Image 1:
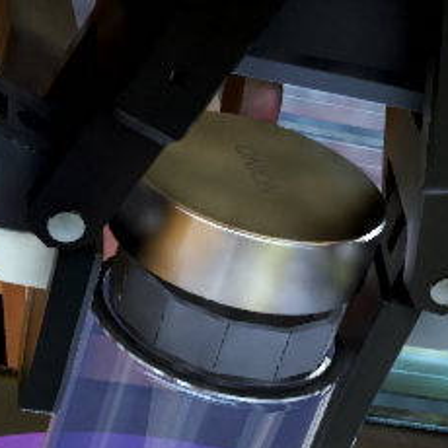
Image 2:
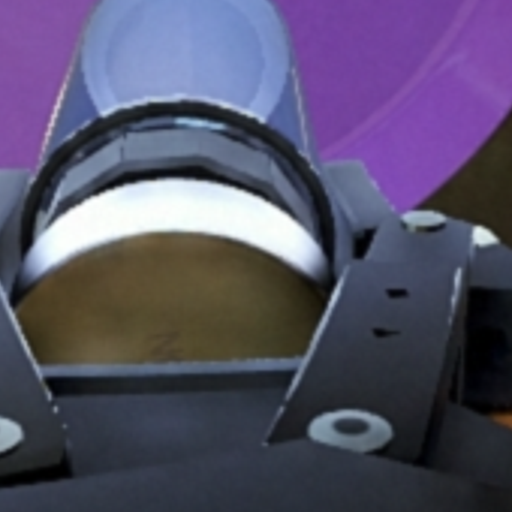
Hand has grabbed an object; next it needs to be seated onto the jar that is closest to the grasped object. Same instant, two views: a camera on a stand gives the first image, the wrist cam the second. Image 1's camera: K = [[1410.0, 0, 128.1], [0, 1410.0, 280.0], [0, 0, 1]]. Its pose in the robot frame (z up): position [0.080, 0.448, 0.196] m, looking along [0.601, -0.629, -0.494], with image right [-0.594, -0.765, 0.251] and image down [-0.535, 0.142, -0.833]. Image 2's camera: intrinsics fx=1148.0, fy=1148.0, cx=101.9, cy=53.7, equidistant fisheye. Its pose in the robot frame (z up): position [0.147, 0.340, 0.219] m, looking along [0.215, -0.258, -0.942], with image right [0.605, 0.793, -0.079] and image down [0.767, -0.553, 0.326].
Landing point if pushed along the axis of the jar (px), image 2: x=175, y=323
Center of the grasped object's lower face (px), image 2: x=175, y=329
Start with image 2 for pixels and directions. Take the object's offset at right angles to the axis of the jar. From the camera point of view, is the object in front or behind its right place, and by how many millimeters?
Behind, 5.5 mm
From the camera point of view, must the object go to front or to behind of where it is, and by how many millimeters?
To front, 5.5 mm
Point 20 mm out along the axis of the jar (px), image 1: x=274, y=153
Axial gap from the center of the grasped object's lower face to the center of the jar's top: 0.0015 m
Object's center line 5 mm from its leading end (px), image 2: x=174, y=351
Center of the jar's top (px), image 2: x=175, y=287
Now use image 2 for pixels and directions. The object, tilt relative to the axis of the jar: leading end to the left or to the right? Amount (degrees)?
Left, 1°
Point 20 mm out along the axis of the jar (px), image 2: x=171, y=377
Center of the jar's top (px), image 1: x=236, y=264
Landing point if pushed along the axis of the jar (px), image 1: x=232, y=246
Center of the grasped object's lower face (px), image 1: x=235, y=239
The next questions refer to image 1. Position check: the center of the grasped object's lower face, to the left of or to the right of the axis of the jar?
Left
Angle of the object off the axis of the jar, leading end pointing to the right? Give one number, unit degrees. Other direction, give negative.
+1
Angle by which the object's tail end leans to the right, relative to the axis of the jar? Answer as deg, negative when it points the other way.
-1
